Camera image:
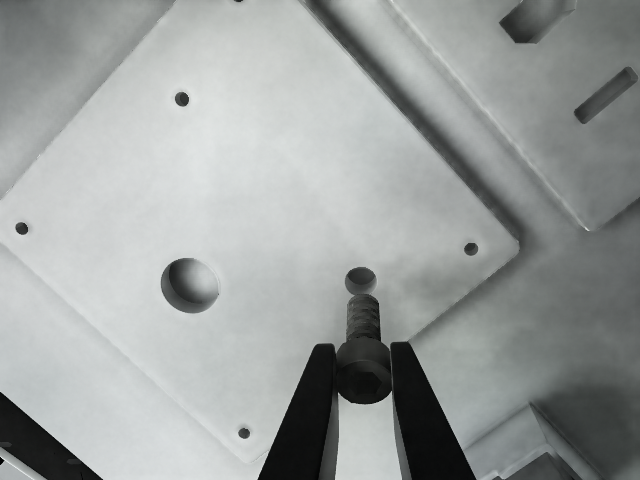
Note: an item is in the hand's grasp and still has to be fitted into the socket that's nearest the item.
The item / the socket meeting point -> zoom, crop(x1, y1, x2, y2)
crop(290, 250, 460, 420)
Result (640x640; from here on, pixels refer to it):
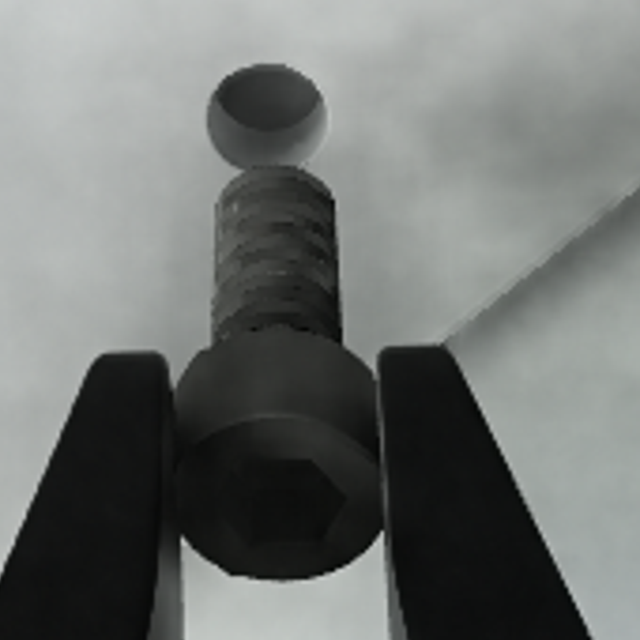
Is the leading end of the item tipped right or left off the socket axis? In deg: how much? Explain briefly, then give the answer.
Leading end at (275, 208)
20 mm back along its center line: (277, 405)
If it were straight, that would be at (273, 344)
The difference has a component of 5.4 px right
At about 16.84 px/mm, that's 5.4 / 16.84 = 0.3 mm
Its back end leans asin(0.3 / 20) = 1° that way, so its leading end points left
=> Left, 1 degree
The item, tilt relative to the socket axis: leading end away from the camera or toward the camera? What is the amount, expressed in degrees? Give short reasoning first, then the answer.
If it were straight, the item would be seen about 23° from end-on
It's seen about 36° from end-on
Its back end leans 36 - 23 = 13° away from the camera, so its leading end points toward the camera
=> Toward, 13 degrees
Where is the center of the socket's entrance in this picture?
(267, 120)
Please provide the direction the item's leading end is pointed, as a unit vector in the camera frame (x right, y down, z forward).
[0.06, -0.49, 0.87]
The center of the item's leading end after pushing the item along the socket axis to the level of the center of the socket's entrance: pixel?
(276, 116)
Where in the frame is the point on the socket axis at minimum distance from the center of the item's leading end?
(265, 213)
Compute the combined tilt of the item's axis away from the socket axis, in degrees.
12 degrees
